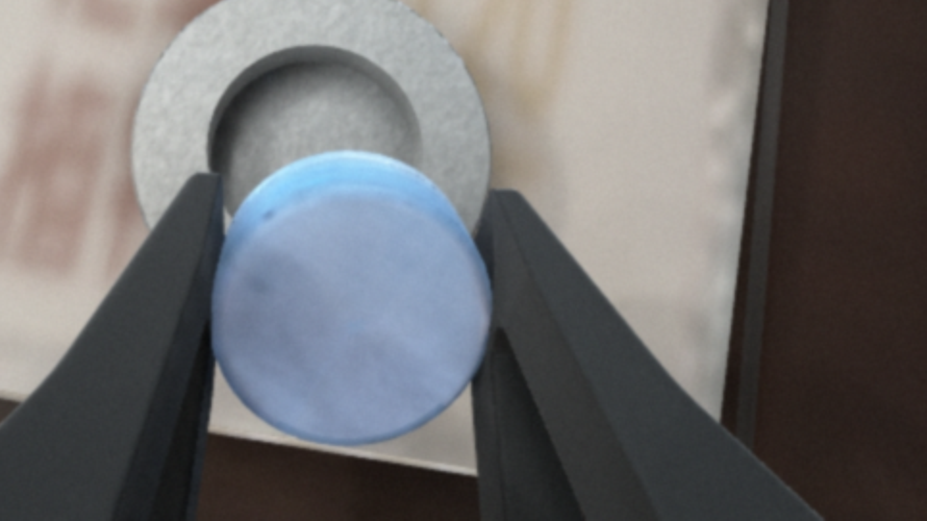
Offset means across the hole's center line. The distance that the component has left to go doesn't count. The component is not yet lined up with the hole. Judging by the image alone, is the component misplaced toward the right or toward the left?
Toward the right

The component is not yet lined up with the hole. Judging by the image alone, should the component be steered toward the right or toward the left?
Toward the left

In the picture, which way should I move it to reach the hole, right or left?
left

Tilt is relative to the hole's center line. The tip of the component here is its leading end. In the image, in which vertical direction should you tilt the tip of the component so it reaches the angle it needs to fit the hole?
Down

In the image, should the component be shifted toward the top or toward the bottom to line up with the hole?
Toward the top

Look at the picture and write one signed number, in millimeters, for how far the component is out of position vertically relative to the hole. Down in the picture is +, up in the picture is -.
+22 mm
